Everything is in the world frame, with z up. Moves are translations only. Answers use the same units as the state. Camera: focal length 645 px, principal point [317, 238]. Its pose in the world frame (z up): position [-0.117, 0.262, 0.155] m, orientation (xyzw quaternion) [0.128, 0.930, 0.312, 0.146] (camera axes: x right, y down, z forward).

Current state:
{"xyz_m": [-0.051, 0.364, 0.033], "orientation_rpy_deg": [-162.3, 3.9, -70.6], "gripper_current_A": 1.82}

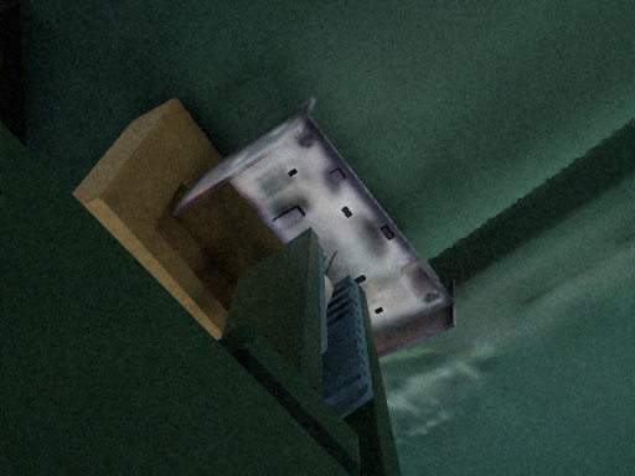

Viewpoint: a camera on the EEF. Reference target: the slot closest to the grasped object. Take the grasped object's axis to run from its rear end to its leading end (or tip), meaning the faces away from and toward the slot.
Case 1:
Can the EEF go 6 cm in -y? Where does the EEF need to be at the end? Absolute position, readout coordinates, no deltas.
[-0.051, 0.304, 0.033]
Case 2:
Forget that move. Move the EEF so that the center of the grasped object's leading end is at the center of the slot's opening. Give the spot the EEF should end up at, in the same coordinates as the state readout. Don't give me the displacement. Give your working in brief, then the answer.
Now at [-0.051, 0.364, 0.033]
Move by [0.012, 0.005, -0.004]
x: -0.051 + 0.012 = -0.039
y: 0.364 + 0.005 = 0.369
z: 0.033 - 0.004 = 0.029
So: [-0.039, 0.369, 0.029]
